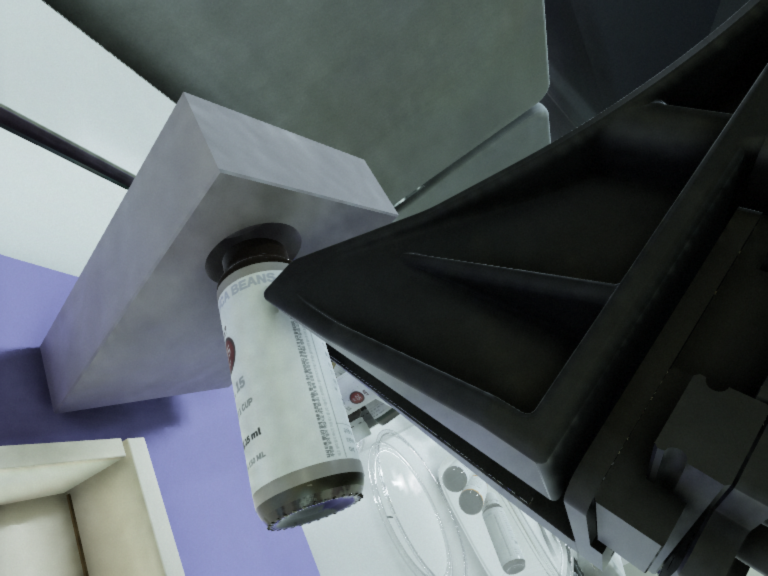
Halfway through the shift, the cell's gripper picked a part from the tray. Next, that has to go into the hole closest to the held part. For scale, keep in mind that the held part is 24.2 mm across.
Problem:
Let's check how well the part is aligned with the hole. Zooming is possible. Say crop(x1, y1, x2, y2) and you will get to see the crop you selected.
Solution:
crop(60, 110, 470, 520)
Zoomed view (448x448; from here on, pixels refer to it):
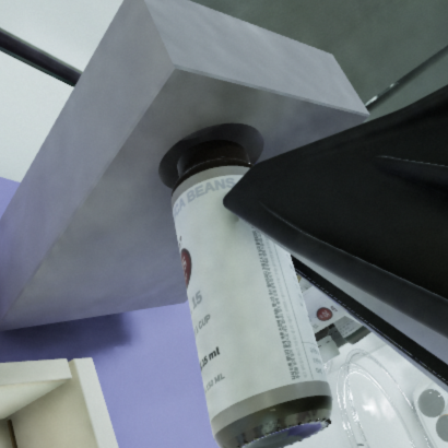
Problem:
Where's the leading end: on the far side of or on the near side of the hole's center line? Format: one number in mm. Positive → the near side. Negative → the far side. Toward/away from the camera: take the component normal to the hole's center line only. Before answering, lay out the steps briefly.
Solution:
Leading end at (213, 163), hole at (213, 159)
Gap along the axis ≈ 2.1 mm
Pushed straight in, it lands at (210, 156)
Its miss has a component of 3.3 px to the near side
Scale that way ≈ 2.08 px/mm
Offset = 3.3 / 2.08 = 1.6 mm
So: 1.6
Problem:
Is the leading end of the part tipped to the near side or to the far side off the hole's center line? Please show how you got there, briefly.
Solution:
If it were straight, the part would be seen about 58° from end-on
It's seen about 52° from end-on
Its tail end leans 58 - 52 = 6° to the near side, so its leading end points to the far side
So: far side
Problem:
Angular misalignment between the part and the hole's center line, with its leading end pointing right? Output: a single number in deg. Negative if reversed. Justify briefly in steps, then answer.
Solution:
Leading end at (213, 163)
50 mm back along its center line: (256, 343)
If it were straight, that would be at (291, 336)
The difference has a component of 33.9 px left
At about 4.7 px/mm, that's 33.9 / 4.7 = 7.2 mm
Its tail end leans asin(7.2 / 50) = 8° that way, so its leading end points right
So: 8
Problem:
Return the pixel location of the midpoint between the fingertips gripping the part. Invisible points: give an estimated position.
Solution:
(263, 206)
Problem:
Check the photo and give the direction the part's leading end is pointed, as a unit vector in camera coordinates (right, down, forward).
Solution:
[-0.32, -0.80, 0.51]
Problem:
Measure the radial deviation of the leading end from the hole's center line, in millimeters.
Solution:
1.6
